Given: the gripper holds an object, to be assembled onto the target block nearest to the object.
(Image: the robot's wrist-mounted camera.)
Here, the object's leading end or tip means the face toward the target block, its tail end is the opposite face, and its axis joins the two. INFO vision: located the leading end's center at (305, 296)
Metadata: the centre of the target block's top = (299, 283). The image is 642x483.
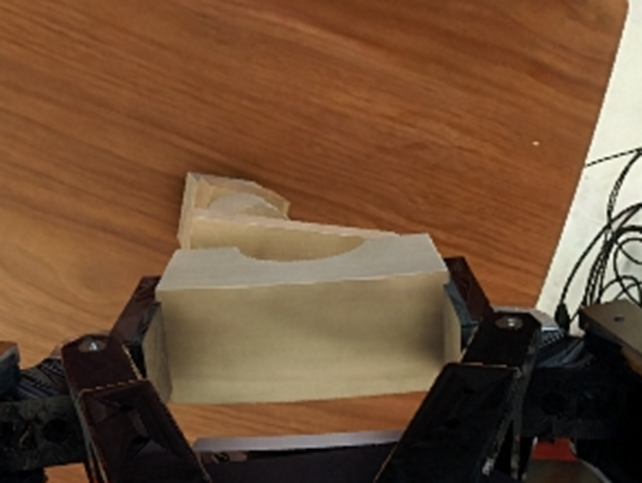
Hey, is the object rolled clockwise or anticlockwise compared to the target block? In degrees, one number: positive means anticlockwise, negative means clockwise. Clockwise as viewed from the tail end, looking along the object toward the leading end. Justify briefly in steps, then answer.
Across its leading end, its midline runs from (181, 302) to (430, 285)
Matched to the target block, that would run from (181, 273) to (427, 314)
So it's rolled about 14° anticlockwise
So: 14

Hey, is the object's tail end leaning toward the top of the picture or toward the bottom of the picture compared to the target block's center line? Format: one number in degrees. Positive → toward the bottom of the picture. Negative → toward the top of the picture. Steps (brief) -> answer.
Leading end at (305, 296)
20 mm back along its center line: (305, 328)
If it were straight, that would be at (329, 320)
The difference has a component of 7.0 px toward the bottom of the picture
At about 4.22 px/mm, that's 7.0 / 4.22 = 1.7 mm
Its tail end leans asin(1.7 / 20) = 5° that way, so its leading end points toward the top of the picture
So: 5

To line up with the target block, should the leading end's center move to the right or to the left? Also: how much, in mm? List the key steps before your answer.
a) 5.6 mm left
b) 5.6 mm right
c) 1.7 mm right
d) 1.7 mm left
Leading end at (305, 296), target block at (299, 283)
Gap along the axis ≈ 11.6 mm
Pushed straight on, it lands at (293, 284)
Its miss has a component of 6.4 px to the left
Scale that way ≈ 3.76 px/mm
Offset = 6.4 / 3.76 = 1.7 mm
So: c

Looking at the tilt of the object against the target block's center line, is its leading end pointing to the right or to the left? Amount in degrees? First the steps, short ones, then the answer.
Leading end at (305, 296)
20 mm back along its center line: (305, 328)
If it were straight, that would be at (329, 320)
The difference has a component of 23.2 px to the left
At about 4.4 px/mm, that's 23.2 / 4.4 = 5.3 mm
Its tail end leans asin(5.3 / 20) = 15° that way, so its leading end points to the right
So: Right, 15°
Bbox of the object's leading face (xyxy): [175, 231, 431, 352]
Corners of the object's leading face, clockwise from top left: (175, 248), (428, 231), (431, 337), (187, 352)
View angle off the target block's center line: 22°
